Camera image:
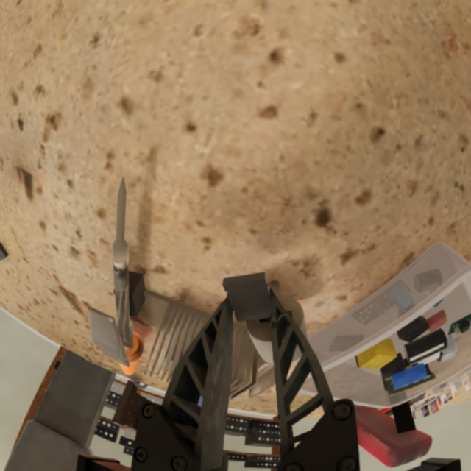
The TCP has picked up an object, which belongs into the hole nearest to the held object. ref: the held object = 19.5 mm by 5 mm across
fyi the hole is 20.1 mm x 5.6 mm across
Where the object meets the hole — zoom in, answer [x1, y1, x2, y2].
[210, 230, 330, 350]
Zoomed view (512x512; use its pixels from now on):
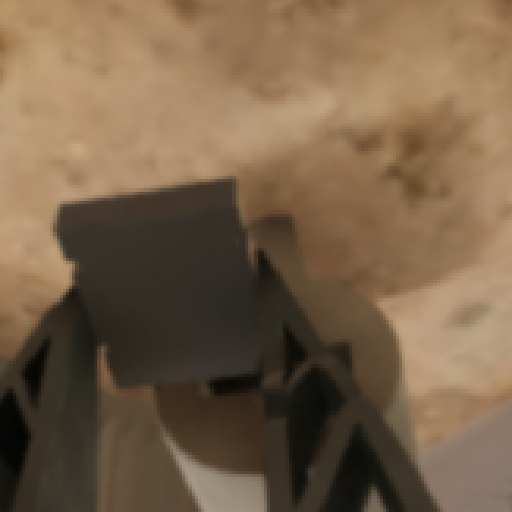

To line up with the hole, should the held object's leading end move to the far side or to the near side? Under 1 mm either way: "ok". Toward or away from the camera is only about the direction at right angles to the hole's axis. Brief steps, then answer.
Leading end at (201, 383), hole at (274, 370)
Gap along the axis ≈ 8.7 mm
Pushed straight in, it lands at (218, 422)
Its miss has a component of 29.4 px to the near side
Scale that way ≈ 6.04 px/mm
Offset = 29.4 / 6.04 = 4.9 mm
Answer: Far side

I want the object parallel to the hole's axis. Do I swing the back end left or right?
Left

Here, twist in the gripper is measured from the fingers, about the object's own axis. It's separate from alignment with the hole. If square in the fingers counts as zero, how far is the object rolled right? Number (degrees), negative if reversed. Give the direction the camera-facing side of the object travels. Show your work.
Across its leading end, its midline runs from (149, 389) to (254, 376)
Square in the fingers, that would run from (149, 389) to (254, 376)
So it's rolled about 0°
Answer: 0

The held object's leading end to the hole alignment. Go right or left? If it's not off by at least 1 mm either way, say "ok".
Right

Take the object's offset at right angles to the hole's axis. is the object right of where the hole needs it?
no

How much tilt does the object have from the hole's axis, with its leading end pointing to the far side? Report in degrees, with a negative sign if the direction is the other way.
-5

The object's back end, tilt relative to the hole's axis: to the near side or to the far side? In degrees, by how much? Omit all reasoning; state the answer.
Far side, 5°
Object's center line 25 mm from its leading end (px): (151, 228)
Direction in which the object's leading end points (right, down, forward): [0.26, 0.86, 0.43]
